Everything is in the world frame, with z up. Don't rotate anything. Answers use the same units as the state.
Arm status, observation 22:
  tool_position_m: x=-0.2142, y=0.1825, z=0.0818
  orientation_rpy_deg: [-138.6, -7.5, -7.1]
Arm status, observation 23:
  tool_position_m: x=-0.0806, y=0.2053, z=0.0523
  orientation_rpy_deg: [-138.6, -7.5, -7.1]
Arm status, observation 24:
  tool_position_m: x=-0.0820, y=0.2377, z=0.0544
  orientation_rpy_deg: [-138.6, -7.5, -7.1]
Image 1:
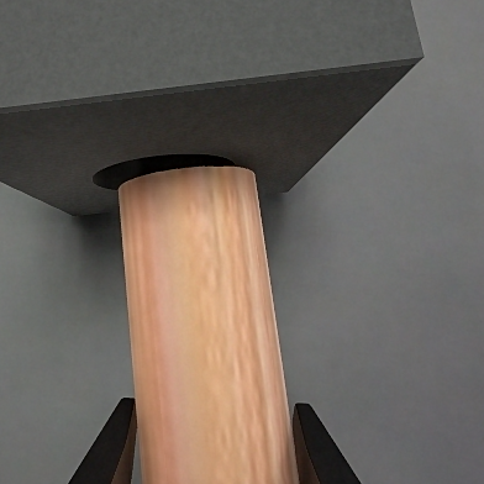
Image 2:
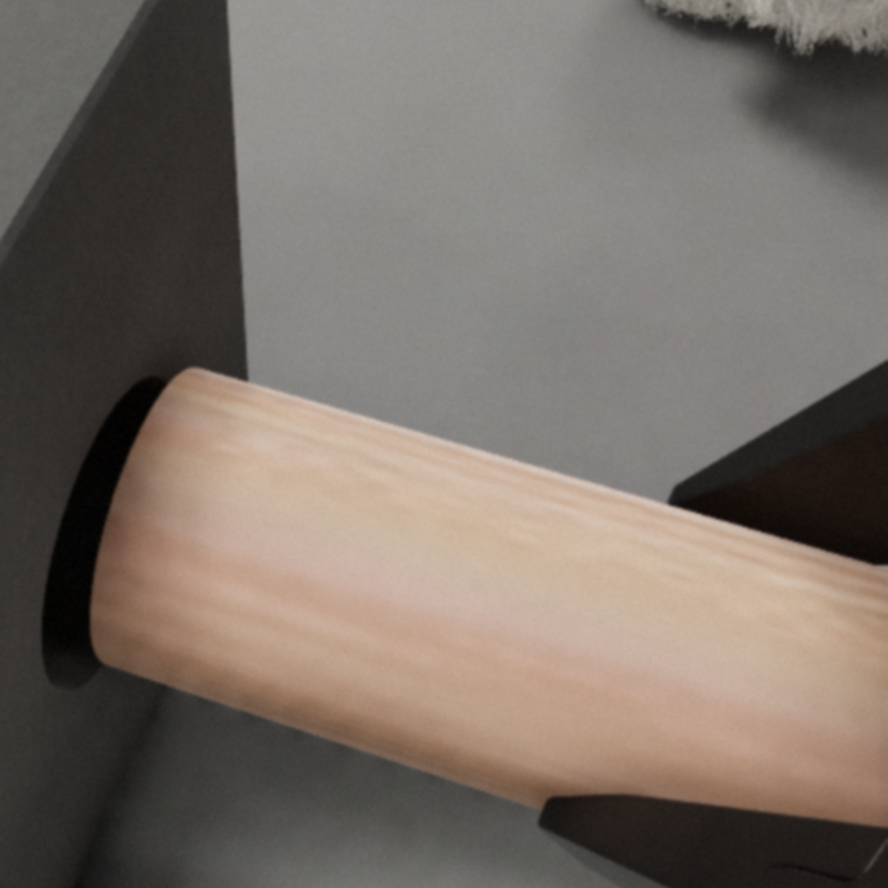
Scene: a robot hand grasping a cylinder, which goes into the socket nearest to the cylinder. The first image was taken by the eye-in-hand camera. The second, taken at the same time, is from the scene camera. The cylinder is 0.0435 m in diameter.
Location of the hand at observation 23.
x=-0.0806, y=0.2053, z=0.0523

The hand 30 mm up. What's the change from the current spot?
x=0.0000, y=0.0000, z=0.0300
